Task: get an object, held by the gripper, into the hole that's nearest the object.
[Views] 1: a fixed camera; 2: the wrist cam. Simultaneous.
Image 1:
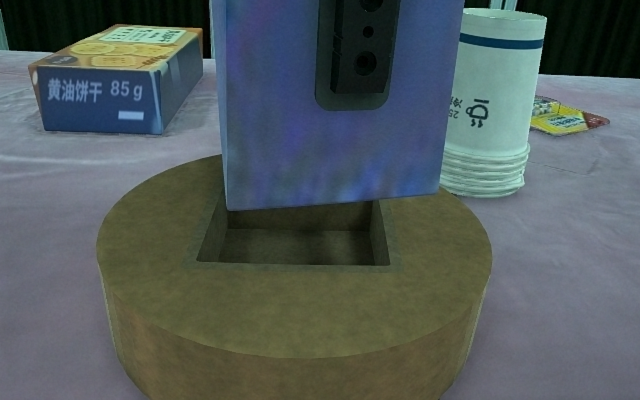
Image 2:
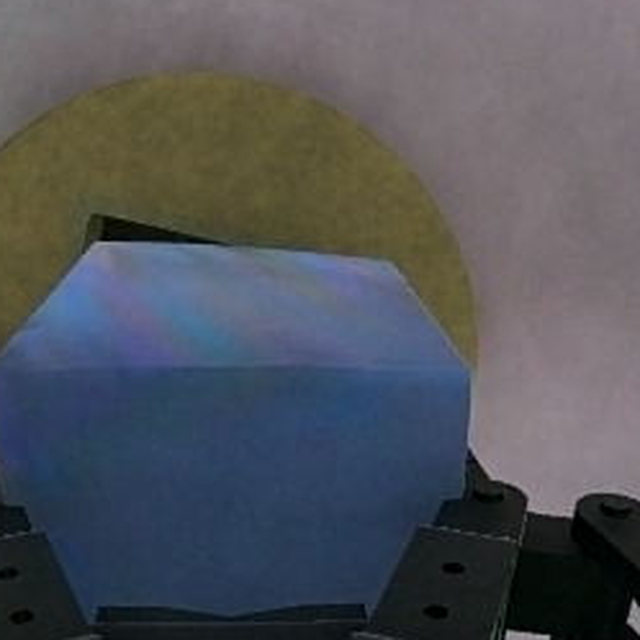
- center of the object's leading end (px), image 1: (319, 161)
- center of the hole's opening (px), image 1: (299, 217)
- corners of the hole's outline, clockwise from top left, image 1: (225, 178), (374, 184), (396, 269), (195, 261)
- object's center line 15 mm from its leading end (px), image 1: (320, 123)
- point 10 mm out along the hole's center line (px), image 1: (299, 196)
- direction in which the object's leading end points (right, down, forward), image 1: [-0.04, 0.88, 0.47]
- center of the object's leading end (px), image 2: (241, 397)
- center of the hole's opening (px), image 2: (190, 371)
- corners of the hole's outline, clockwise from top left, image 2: (90, 212), (352, 273), (282, 515), (46, 463)
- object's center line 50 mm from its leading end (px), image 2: (240, 494)
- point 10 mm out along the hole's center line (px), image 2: (188, 383)
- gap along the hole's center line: 31.7 mm
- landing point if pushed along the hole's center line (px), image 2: (241, 359)
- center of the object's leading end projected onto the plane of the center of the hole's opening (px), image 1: (314, 233)
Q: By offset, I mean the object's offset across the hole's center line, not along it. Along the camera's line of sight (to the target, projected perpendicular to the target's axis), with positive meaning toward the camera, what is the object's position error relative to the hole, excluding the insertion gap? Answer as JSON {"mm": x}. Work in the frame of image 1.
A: {"mm": 12.5}
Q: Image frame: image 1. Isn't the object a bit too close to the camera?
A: Yes
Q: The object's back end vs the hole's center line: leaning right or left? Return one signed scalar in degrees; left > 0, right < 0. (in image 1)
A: 1
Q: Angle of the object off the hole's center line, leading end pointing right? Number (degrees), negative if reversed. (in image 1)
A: 1
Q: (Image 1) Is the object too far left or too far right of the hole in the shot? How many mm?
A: Right, 7.0 mm
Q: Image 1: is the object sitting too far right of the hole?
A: yes
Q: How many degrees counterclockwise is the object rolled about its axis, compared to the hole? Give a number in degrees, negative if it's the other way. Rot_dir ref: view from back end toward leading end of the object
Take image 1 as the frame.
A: 11
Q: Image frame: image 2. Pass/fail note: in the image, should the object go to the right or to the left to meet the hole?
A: To the left
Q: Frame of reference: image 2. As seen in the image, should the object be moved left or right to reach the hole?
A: Left
